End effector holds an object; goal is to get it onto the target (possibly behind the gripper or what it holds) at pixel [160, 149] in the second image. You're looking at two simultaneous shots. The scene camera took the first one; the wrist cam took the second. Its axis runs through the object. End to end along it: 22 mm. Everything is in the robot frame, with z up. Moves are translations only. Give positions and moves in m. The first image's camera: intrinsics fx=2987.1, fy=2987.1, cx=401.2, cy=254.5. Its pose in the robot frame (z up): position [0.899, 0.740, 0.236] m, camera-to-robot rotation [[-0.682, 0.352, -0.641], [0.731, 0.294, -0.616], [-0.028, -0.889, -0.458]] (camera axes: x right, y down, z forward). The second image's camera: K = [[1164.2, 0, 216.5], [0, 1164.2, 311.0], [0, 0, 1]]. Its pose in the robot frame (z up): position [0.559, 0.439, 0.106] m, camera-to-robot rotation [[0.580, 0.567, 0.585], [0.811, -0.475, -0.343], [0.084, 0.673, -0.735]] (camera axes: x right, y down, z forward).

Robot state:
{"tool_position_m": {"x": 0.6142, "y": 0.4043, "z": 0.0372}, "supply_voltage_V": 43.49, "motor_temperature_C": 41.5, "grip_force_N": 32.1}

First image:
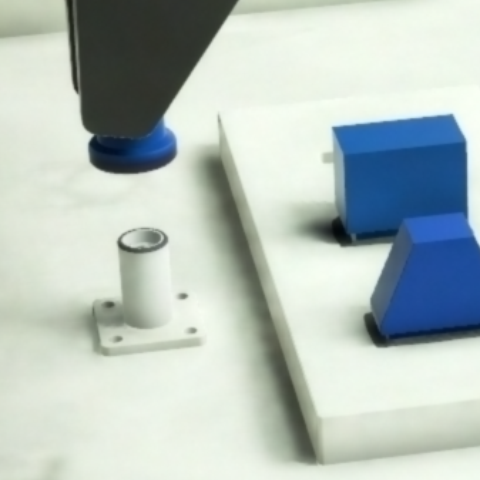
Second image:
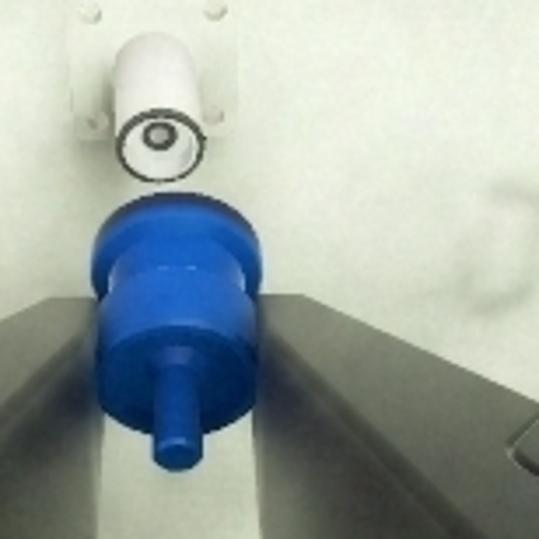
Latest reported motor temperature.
41.5 C
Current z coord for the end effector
0.0372
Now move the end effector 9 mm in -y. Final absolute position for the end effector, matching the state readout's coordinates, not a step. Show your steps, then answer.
Now at {"x": 0.6142, "y": 0.4043, "z": 0.0372}
Move by {"x": 0.0000, "y": -0.0090, "z": 0.0000}
x: 0.6142 + 0.0000 = 0.6142
y: 0.4043 - 0.0090 = 0.3953
z: 0.0372 + 0.0000 = 0.0372
Answer: {"x": 0.6142, "y": 0.3953, "z": 0.0372}
